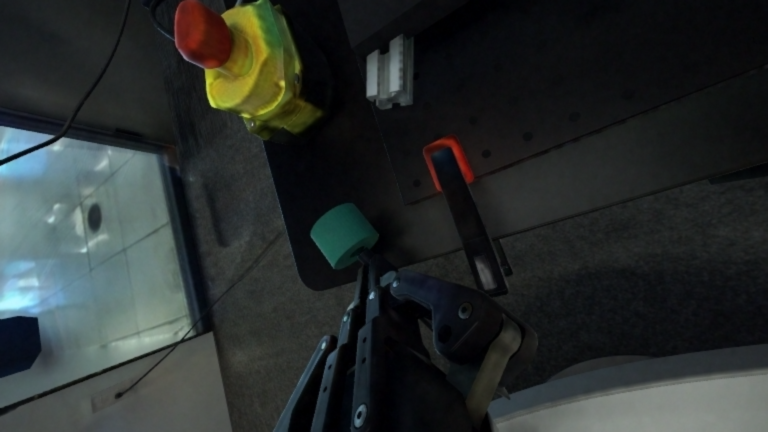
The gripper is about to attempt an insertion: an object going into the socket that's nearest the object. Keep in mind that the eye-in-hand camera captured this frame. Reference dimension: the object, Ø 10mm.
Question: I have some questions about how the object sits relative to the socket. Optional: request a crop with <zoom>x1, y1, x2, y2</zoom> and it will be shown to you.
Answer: <zoom>300, 190, 400, 290</zoom>
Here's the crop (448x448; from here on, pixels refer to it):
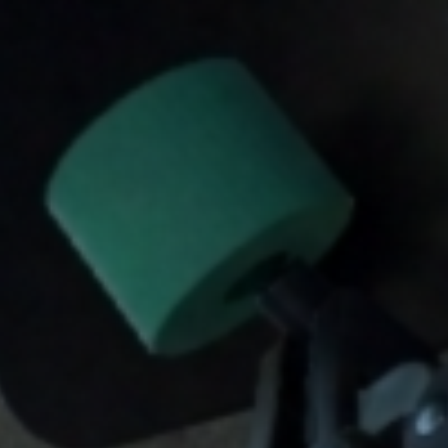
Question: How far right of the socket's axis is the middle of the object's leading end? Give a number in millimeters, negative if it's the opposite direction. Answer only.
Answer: +2.3
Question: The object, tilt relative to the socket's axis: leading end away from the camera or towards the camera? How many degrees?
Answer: 16° towards
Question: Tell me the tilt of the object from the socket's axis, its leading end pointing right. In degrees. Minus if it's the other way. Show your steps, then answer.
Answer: Leading end at (276, 277)
10 mm back along its center line: (322, 323)
If it were straight, that would be at (315, 328)
The difference has a component of 8.7 px right
At about 6.65 px/mm, that's 8.7 / 6.65 = 1.3 mm
Its back end leans asin(1.3 / 10) = 7° that way, so its leading end points left
Answer: -7
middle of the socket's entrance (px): (256, 277)
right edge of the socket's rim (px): (288, 252)
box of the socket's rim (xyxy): [223, 251, 288, 303]
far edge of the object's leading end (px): (274, 277)
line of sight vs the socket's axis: 75°
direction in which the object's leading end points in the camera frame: [-0.71, -0.70, 0.00]
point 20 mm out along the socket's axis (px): (336, 380)
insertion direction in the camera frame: [-0.62, -0.73, 0.30]
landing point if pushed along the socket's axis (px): (268, 268)
